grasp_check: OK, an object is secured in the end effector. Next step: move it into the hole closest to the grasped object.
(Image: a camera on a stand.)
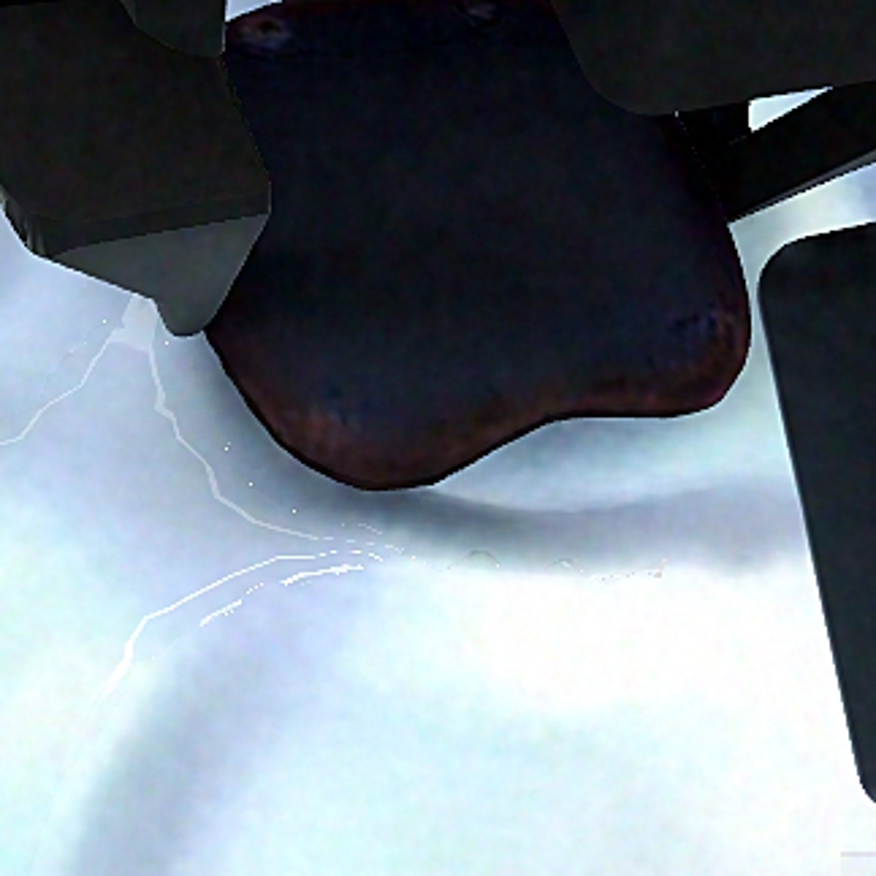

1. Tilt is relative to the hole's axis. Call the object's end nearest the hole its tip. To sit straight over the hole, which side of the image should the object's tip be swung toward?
Right

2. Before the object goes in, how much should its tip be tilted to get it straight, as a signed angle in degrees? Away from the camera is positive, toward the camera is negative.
-6.3°

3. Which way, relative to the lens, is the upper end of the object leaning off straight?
Toward the lens

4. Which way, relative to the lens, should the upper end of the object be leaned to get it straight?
Away from the lens

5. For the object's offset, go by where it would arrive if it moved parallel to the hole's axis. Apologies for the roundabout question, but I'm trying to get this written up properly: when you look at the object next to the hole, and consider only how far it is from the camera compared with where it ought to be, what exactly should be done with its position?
Move it farther from the camera

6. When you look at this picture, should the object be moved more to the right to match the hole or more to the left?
right

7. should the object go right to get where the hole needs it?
yes
